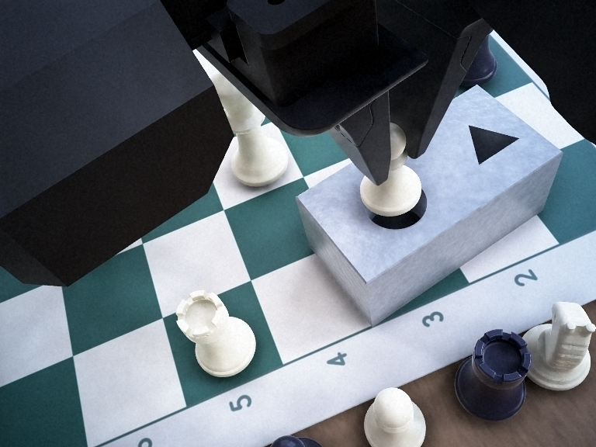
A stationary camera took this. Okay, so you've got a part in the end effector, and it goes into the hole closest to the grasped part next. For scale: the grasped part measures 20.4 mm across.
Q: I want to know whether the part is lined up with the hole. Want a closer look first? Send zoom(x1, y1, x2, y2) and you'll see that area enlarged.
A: zoom(330, 140, 450, 260)
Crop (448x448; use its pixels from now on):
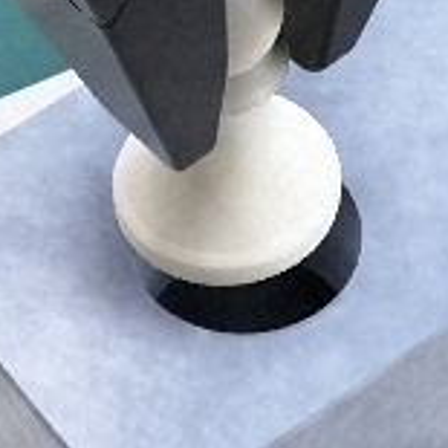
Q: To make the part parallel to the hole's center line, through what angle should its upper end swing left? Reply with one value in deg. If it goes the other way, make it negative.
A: -1.1
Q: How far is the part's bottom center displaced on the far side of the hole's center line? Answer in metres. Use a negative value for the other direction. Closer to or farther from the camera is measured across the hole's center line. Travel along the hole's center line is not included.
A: 0.0021
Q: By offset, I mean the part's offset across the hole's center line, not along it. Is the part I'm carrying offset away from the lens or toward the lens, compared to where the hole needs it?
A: It's offset away from the lens.
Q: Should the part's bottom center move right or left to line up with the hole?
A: right
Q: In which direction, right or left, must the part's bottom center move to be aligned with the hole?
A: right
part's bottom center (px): (226, 197)
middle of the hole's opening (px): (243, 235)
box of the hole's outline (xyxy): [128, 141, 362, 333]
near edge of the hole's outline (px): (248, 334)
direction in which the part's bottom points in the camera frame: [0.18, 0.54, 0.82]
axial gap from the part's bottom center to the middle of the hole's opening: 0.0032 m
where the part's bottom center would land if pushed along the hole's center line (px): (227, 217)
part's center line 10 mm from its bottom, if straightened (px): (223, 133)
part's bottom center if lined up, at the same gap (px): (243, 216)
